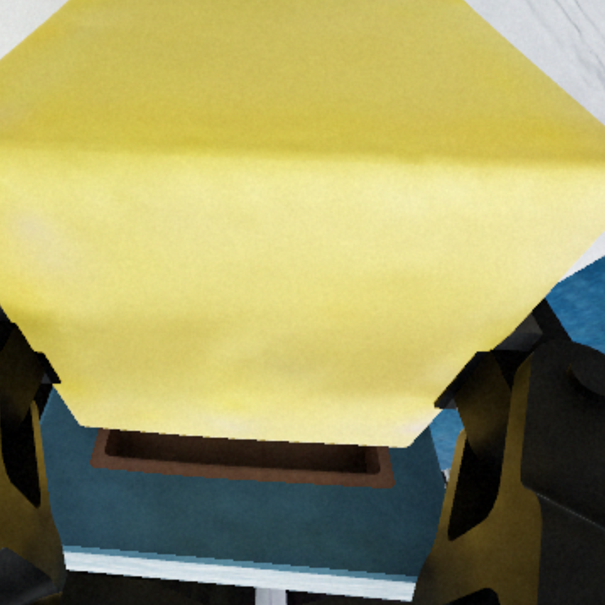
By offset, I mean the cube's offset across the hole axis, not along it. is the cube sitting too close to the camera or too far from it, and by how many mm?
too close to the camera, 7.6 mm
